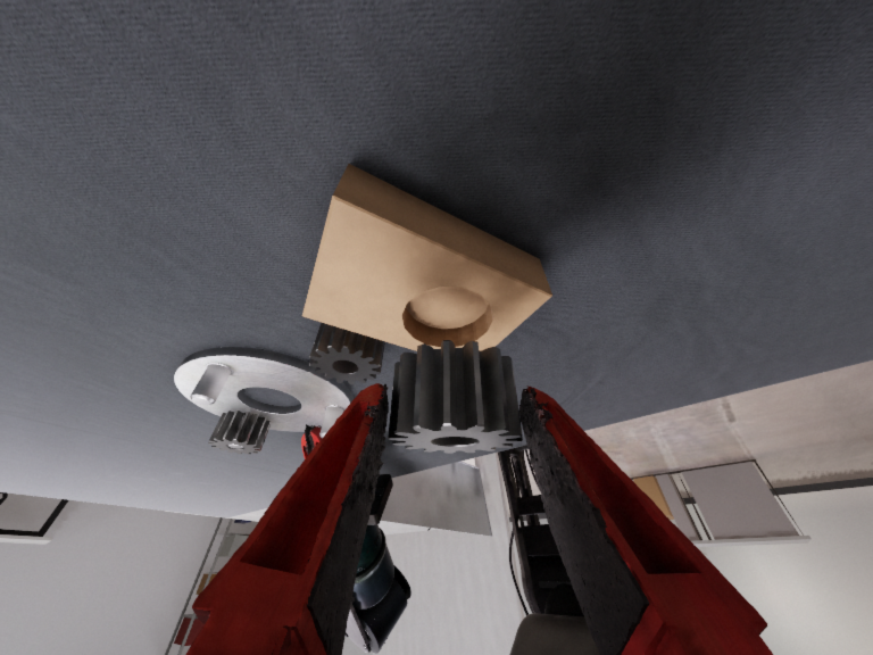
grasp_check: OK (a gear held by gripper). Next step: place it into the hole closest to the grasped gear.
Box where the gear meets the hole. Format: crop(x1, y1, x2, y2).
crop(270, 160, 580, 470)
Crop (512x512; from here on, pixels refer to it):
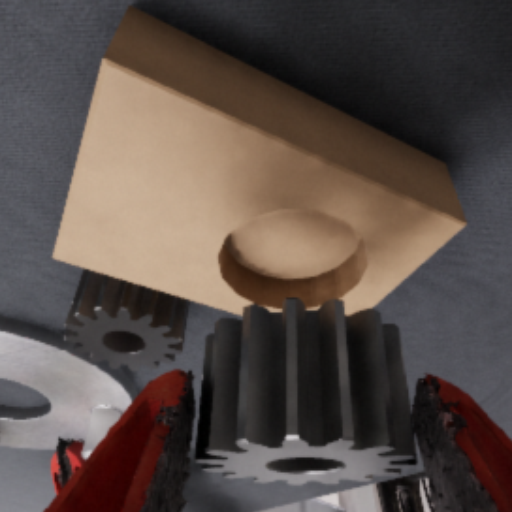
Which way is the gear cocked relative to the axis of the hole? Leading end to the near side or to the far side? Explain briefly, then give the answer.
If it were straight, the gear would be seen about 58° from end-on
It's seen about 66° from end-on
Its rear end leans 66 - 58 = 8° to the far side, so its leading end points to the near side
Answer: Near side
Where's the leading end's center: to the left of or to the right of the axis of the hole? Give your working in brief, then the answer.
Leading end at [302, 344], hole at [292, 265]
Gap along the axis ≈ 36.7 mm
Pushed straight in, it lands at [298, 228]
Its miss has a component of 6.8 px right
Scale that way ≈ 3.55 px/mm
Offset = 6.8 / 3.55 = 1.9 mm
Answer: Right
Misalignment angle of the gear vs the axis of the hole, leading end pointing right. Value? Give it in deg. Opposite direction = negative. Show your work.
Leading end at [302, 344]
20 mm back along its center line: [304, 436]
If it were straight, that would be at [306, 431]
The difference has a component of 1.5 px left
At about 5.1 px/mm, that's 1.5 / 5.1 = 0.3 mm
Its rear end leans asin(0.3 / 20) = 1° that way, so its leading end points right
Answer: 1
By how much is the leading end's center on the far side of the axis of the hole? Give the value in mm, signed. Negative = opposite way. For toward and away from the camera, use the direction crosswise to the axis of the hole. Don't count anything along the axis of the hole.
-14.9
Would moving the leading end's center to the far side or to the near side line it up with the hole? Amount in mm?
Far side, 14.9 mm
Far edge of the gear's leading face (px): [303, 378]
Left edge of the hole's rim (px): [218, 267]
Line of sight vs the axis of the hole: 48°
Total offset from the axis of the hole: 15.0 mm
